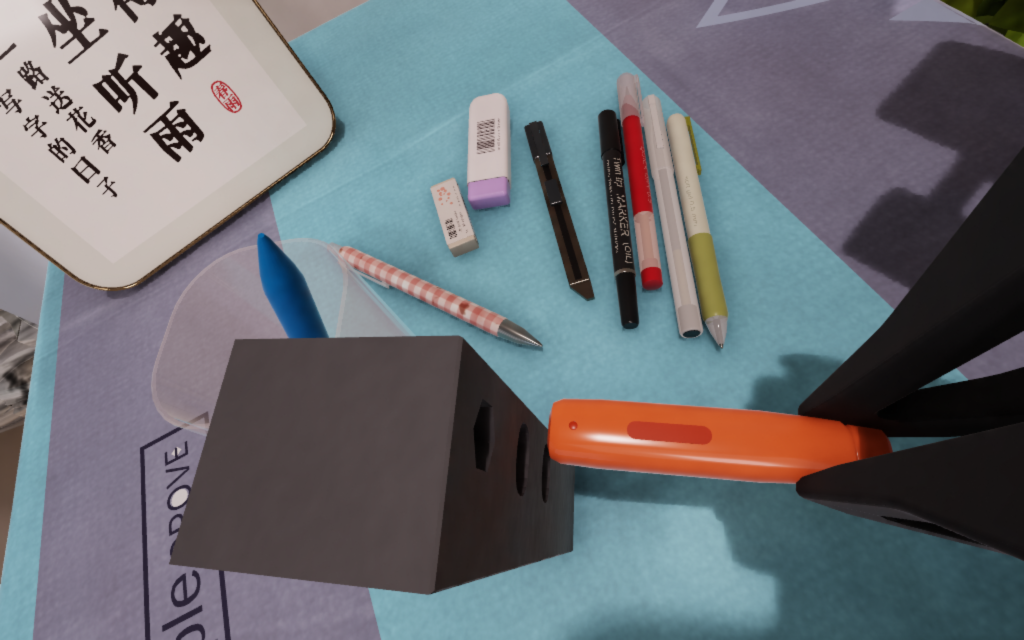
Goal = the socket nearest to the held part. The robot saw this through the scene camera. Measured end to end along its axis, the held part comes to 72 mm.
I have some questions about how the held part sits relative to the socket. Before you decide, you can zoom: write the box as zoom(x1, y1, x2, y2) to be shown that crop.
zoom(480, 220, 800, 540)
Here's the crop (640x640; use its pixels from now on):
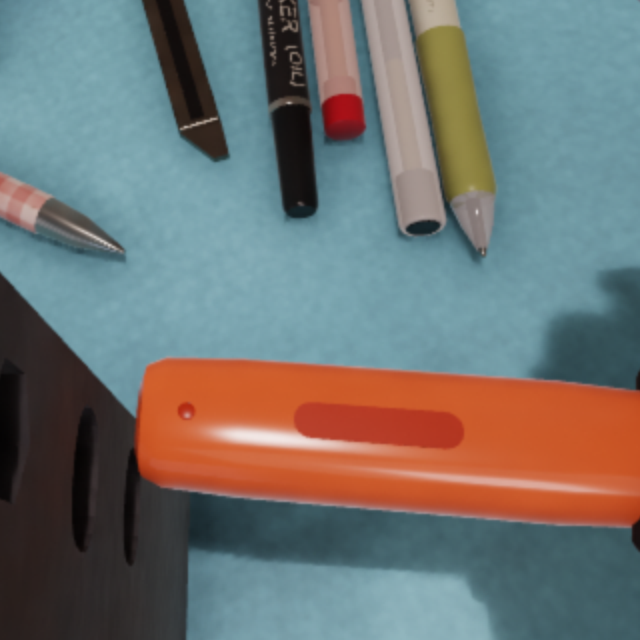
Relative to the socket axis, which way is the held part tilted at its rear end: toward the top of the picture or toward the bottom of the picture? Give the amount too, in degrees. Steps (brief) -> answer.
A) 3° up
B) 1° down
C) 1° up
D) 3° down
Leading end at (139, 419)
50 mm back along its center line: (586, 454)
If it were straight, that would be at (592, 433)
The difference has a component of 21.2 px toward the bottom of the picture
At about 9.38 px/mm, that's 21.2 / 9.38 = 2.3 mm
Its rear end leans asin(2.3 / 50) = 3° that way, so its leading end points toward the top of the picture
Answer: D
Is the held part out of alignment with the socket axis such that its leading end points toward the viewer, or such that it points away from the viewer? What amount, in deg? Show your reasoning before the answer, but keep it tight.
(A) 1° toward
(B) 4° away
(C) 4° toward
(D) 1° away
If it were straight, the held part would be seen about 80° from end-on
It's seen about 84° from end-on
Its rear end leans 84 - 80 = 4° away from the viewer, so its leading end points toward the viewer
Answer: C
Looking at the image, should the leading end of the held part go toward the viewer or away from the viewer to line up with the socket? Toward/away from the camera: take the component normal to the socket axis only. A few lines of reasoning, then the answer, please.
Leading end at (139, 419), socket at (86, 477)
Gap along the axis ≈ 6.0 mm
Pushed straight in, it lands at (90, 418)
Its miss has a component of 3.0 px away from the viewer
Scale that way ≈ 1.79 px/mm
Offset = 3.0 / 1.79 = 1.7 mm
Answer: toward
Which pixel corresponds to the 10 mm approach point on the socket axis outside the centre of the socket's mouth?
(169, 481)
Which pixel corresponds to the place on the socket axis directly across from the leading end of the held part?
(135, 479)
